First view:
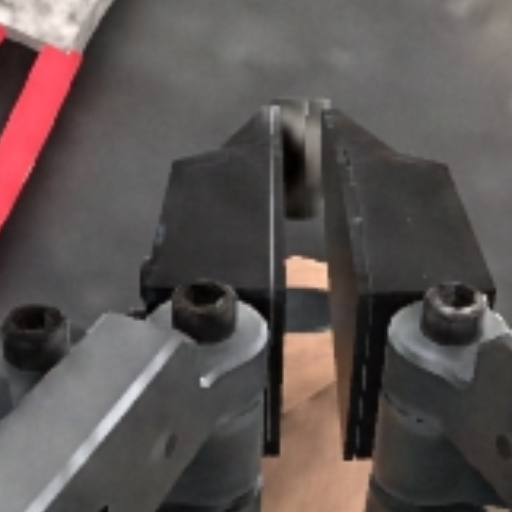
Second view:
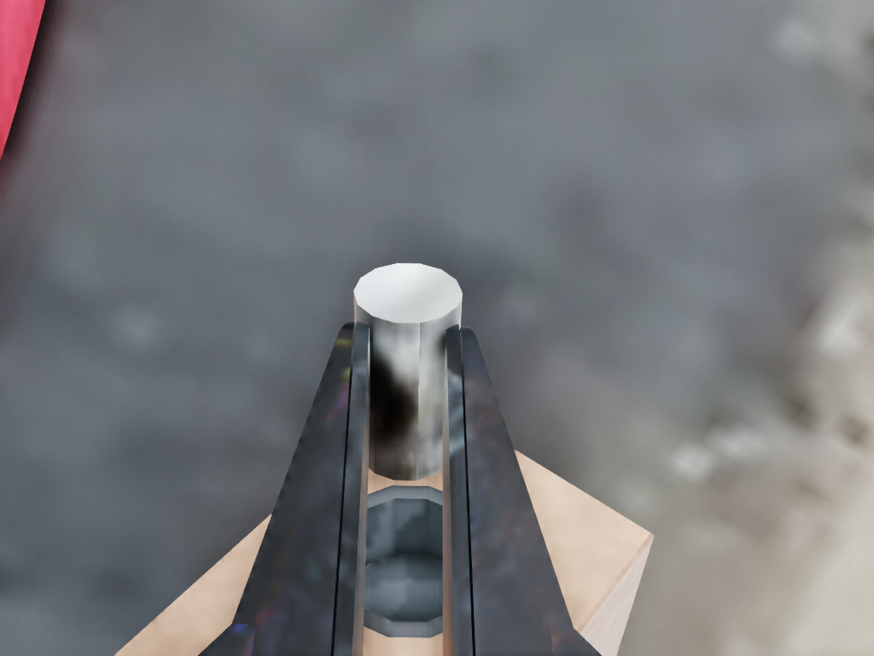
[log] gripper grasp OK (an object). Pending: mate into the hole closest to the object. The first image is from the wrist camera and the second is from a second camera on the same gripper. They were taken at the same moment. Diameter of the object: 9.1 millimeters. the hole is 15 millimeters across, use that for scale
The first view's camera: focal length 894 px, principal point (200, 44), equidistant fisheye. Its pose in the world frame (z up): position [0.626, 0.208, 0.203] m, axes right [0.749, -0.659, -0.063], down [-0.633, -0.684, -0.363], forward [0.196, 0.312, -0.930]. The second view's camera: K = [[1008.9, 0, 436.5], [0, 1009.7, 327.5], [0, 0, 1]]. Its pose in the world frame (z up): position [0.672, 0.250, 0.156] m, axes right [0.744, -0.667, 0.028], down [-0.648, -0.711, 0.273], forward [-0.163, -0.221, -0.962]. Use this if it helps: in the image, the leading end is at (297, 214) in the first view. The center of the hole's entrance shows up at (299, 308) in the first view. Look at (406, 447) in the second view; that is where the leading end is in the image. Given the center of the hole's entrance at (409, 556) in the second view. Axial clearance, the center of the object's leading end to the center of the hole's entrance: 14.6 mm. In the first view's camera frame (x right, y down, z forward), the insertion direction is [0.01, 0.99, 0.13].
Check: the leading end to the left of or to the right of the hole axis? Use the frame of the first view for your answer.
left
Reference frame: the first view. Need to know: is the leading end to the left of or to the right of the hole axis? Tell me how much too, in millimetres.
left, 0.6 mm
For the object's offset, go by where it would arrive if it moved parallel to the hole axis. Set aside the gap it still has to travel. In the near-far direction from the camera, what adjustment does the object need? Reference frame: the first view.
Move it nearer the camera.
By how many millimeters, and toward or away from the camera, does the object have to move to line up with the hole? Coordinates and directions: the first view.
2.5 mm toward the camera.
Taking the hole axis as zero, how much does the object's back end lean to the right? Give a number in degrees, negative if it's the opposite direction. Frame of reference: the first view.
0
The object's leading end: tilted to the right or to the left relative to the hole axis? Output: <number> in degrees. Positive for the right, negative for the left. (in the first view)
0
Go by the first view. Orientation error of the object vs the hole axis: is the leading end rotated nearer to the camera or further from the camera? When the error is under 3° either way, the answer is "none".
nearer
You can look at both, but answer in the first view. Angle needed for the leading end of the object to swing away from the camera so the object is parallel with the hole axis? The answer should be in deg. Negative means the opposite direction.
+9
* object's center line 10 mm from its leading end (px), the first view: (298, 149)
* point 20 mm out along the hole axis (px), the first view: (302, 185)
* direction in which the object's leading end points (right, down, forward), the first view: [0.00, 1.00, -0.02]
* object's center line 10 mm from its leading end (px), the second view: (407, 363)
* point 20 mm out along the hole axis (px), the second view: (412, 432)
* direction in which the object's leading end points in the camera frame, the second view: [-0.03, 0.81, 0.59]
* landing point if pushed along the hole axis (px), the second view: (405, 535)
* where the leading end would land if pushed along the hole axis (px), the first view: (295, 302)
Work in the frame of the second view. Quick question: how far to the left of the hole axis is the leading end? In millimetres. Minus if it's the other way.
+0.5
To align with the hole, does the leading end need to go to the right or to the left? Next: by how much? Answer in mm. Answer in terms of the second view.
right, 0.5 mm
